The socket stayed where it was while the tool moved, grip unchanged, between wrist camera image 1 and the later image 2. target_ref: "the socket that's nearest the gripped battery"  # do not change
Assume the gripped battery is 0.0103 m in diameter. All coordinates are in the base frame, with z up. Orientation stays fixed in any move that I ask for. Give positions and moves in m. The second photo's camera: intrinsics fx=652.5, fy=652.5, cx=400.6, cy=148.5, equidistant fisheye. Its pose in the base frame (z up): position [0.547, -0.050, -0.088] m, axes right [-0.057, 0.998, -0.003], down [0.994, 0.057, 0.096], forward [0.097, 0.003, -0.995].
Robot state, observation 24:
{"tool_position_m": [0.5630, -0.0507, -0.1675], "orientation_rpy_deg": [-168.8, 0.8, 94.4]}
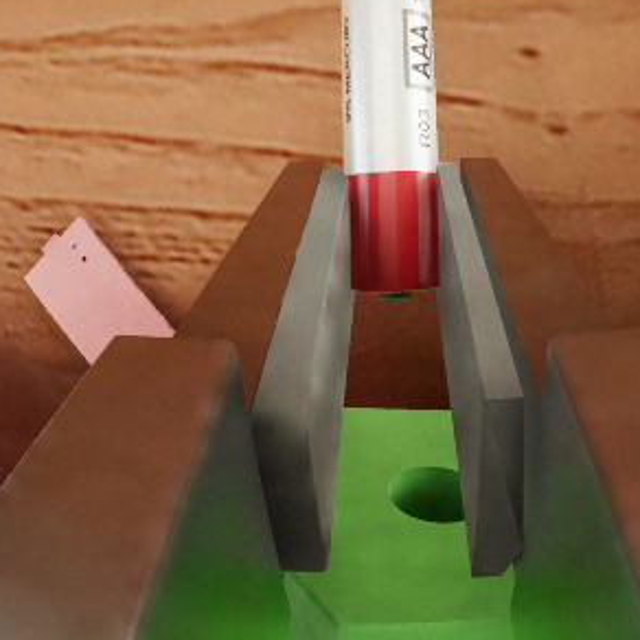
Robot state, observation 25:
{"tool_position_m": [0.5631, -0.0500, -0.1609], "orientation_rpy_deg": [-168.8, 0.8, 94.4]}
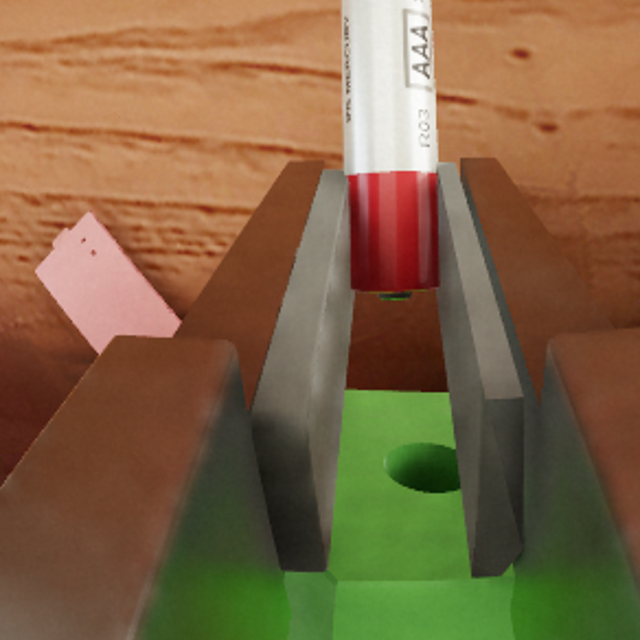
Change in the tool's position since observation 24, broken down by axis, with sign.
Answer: [0.0001, 0.0007, 0.0066]

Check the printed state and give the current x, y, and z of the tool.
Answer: [0.5631, -0.0500, -0.1609]

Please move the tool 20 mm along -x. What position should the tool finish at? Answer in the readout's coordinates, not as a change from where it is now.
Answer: [0.5431, -0.0500, -0.1609]
